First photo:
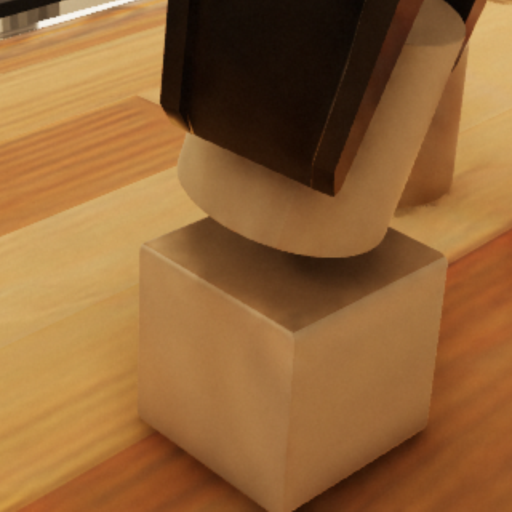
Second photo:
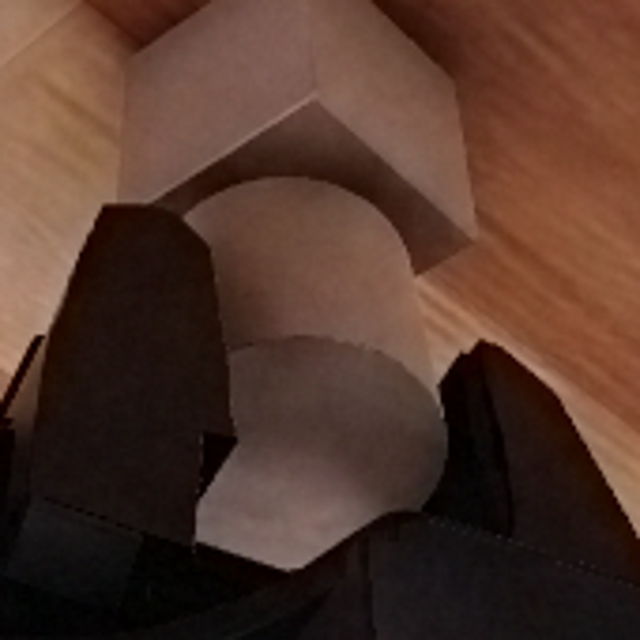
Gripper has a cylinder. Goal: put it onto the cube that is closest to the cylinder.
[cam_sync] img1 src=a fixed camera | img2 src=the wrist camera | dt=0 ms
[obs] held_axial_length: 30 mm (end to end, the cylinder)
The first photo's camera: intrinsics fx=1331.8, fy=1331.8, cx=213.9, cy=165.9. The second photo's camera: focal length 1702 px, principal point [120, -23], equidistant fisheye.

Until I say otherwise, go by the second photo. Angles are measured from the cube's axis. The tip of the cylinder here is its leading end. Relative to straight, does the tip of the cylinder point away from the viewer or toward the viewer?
away
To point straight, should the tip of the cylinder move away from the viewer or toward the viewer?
toward
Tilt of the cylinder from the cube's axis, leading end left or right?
left
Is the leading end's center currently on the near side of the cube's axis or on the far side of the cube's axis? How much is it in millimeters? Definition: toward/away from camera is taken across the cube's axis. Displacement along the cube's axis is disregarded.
far side, 2 mm
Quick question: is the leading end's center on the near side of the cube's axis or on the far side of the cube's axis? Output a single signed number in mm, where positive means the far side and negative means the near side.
2
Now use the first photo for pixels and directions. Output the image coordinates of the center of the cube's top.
[293, 247]
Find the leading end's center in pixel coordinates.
[281, 196]
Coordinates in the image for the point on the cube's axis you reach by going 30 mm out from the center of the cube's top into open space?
[307, 35]
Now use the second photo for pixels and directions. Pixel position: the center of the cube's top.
[298, 235]
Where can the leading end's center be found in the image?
[281, 289]
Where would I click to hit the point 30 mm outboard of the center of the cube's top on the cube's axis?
[306, 449]
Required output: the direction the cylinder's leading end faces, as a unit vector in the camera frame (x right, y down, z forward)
[0.03, -0.39, 0.92]
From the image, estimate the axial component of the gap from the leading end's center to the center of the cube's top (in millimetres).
7 mm
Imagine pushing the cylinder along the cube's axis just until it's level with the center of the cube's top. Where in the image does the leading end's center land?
[279, 247]
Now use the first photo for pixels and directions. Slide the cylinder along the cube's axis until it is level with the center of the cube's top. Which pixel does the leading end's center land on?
[278, 239]
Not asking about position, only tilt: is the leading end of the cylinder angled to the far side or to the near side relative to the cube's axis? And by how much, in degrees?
0 degrees
